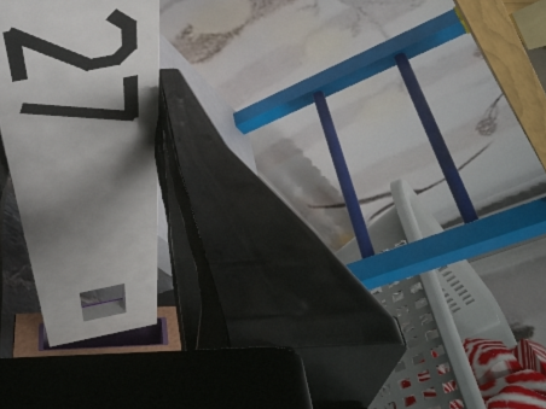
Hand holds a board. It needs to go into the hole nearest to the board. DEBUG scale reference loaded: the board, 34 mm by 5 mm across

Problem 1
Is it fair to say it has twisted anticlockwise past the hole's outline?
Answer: Yes

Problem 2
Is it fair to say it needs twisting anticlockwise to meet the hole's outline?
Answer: No

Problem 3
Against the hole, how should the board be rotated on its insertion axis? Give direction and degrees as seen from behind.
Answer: Clockwise 10.5°

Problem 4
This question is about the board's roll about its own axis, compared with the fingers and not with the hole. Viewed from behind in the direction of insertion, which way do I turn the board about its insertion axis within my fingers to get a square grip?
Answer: Clockwise

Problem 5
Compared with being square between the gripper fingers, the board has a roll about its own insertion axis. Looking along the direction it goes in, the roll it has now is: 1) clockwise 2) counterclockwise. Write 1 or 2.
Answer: 2
